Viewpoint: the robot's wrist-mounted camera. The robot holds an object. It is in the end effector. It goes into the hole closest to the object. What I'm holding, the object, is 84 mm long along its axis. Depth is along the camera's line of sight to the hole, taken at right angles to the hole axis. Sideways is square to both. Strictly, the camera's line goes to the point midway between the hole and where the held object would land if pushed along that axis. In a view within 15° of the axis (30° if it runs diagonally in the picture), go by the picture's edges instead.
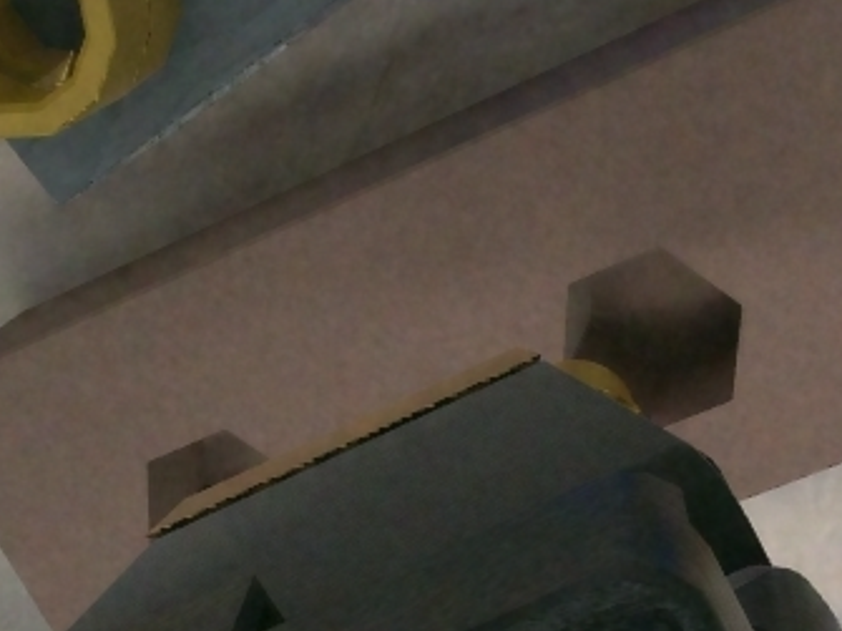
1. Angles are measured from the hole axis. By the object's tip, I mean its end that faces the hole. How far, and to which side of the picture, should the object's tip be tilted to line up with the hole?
8° to the right
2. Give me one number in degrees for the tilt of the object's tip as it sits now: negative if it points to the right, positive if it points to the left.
+8°
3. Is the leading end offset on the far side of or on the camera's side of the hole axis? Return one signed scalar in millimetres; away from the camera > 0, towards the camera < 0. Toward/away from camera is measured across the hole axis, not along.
-1.8
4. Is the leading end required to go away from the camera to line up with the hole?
yes
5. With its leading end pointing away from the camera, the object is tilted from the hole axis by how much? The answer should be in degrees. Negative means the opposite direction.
-1
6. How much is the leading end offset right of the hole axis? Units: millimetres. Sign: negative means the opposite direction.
-5.9
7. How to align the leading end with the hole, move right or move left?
right
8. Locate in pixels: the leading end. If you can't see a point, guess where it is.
[576, 407]
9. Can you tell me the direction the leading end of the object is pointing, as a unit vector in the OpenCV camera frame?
[0.01, -0.43, 0.90]
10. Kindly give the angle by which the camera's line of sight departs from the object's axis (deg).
25°
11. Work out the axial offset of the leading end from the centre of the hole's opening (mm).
36.4 mm
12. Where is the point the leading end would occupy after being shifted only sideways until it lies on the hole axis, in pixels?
[613, 437]
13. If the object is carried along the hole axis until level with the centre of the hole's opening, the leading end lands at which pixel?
[618, 315]
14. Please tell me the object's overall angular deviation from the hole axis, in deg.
8°
